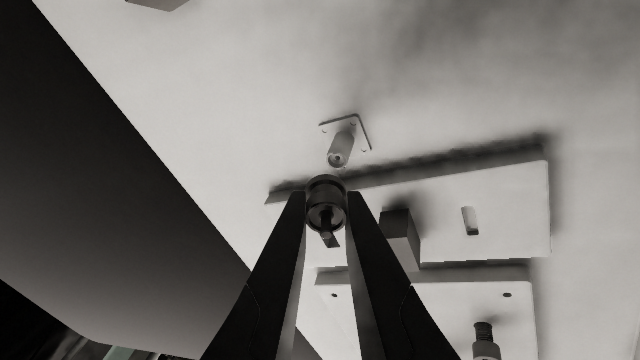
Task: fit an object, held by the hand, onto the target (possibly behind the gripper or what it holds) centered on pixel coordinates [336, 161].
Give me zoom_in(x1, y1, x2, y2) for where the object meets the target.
zoom_in(240, 130, 390, 280)
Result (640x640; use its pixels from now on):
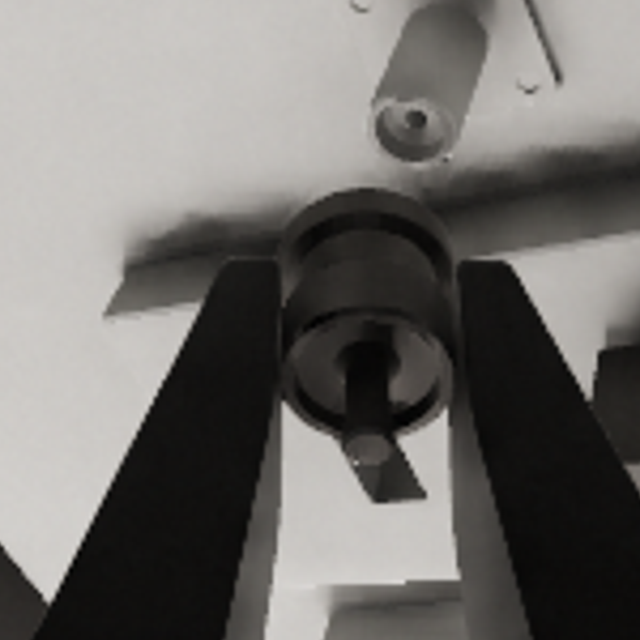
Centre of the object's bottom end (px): [365, 258]
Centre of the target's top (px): [410, 132]
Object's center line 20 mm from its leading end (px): [368, 427]
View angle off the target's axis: 38 deg
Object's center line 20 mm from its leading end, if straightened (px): [297, 437]
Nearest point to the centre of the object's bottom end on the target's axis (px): [381, 208]
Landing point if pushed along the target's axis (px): [394, 181]
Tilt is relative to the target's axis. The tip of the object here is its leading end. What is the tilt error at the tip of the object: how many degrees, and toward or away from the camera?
9° away from the camera
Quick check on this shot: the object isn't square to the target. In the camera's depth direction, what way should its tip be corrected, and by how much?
Toward the camera, 9°
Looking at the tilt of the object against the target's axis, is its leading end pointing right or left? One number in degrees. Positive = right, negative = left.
-13
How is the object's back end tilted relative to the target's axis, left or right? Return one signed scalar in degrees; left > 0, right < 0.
-13
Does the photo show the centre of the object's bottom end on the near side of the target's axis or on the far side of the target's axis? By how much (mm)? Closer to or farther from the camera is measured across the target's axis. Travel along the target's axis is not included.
Far side, 5.7 mm
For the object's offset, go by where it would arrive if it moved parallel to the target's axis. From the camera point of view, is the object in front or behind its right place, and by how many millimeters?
Behind, 5.7 mm
